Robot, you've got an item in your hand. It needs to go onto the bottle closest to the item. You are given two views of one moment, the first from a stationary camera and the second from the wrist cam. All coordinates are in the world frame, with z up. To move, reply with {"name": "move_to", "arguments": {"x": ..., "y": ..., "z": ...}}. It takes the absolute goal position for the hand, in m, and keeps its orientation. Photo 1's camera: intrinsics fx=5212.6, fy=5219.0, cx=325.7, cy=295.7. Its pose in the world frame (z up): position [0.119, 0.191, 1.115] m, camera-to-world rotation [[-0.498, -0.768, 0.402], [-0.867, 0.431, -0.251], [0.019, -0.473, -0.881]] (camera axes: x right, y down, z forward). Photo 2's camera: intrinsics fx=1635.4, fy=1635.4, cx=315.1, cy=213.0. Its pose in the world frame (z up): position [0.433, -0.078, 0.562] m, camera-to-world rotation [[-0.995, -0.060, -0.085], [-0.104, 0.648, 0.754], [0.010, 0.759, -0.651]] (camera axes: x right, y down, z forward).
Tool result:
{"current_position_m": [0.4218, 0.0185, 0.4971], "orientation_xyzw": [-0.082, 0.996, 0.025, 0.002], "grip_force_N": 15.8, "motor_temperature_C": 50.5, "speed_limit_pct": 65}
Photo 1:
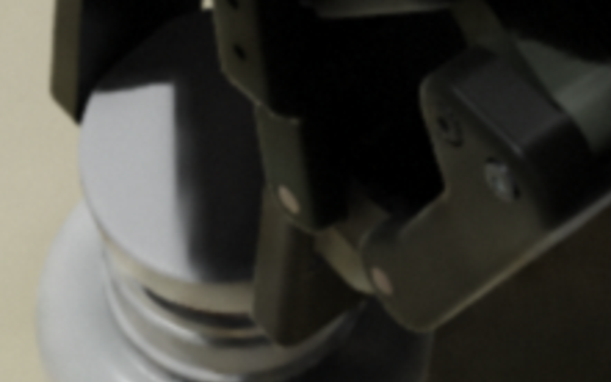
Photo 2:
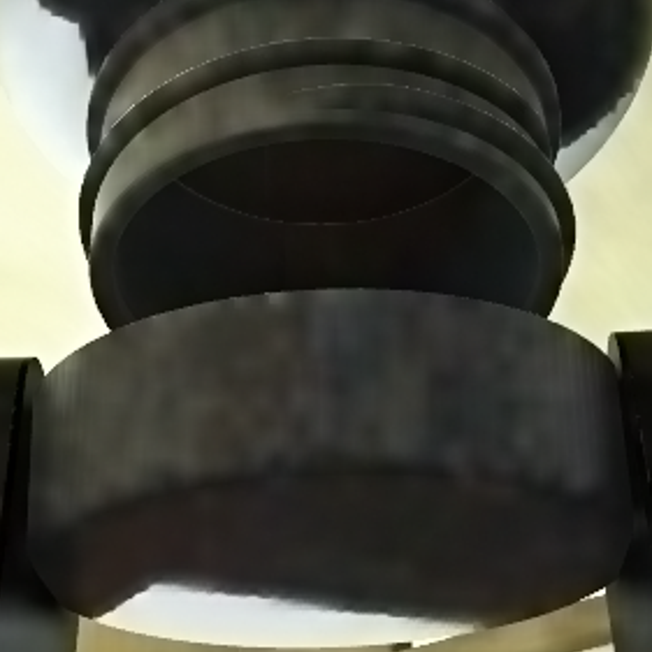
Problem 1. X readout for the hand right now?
0.4218
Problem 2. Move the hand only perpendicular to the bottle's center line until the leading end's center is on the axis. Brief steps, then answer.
Now at [0.4218, 0.0185, 0.4971]
Move by [-0.0001, 0.0003, 0.0000]
x: 0.4218 - 0.0001 = 0.4217
y: 0.0185 + 0.0003 = 0.0188
z: 0.4971 + 0.0000 = 0.4971
Answer: {"name": "move_to", "arguments": {"x": 0.4217, "y": 0.0188, "z": 0.4971}}
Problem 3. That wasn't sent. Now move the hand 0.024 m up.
{"name": "move_to", "arguments": {"x": 0.4218, "y": 0.0185, "z": 0.5211}}
